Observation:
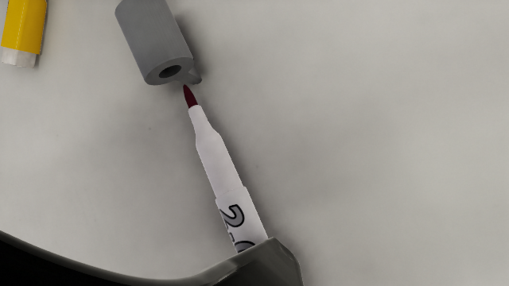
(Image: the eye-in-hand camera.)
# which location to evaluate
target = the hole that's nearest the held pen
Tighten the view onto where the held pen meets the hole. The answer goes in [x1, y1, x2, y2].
[130, 40, 250, 160]
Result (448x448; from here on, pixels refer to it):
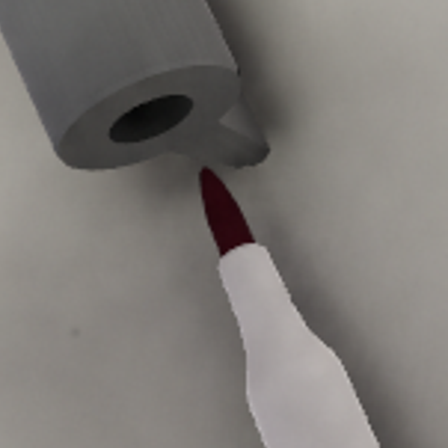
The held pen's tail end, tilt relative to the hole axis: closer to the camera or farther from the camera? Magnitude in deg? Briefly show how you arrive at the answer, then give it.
Leading end at (203, 167)
20 mm back along its center line: (286, 363)
If it were straight, that would be at (295, 363)
The difference has a component of 3.6 px closer to the camera
At about 2.71 px/mm, that's 3.6 / 2.71 = 1.3 mm
Its tail end leans asin(1.3 / 20) = 4° that way, so its leading end points farther from the camera
Answer: 4° closer
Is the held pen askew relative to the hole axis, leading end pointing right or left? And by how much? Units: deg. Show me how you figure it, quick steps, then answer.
Leading end at (203, 167)
20 mm back along its center line: (286, 363)
If it were straight, that would be at (295, 363)
The difference has a component of 7.7 px left
At about 11.49 px/mm, that's 7.7 / 11.49 = 0.7 mm
Its tail end leans asin(0.7 / 20) = 2° that way, so its leading end points right
Answer: 2° right
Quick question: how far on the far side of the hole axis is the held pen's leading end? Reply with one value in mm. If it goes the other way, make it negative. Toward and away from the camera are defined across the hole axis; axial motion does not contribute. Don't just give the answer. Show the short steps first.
Leading end at (203, 167), hole at (151, 119)
Gap along the axis ≈ 5.9 mm
Pushed straight in, it lands at (177, 110)
Its miss has a component of 2.6 px farther from the camera
Scale that way ≈ 4.32 px/mm
Offset = 2.6 / 4.32 = 0.6 mm
Answer: 0.6
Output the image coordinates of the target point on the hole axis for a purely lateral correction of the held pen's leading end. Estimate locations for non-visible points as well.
(177, 176)
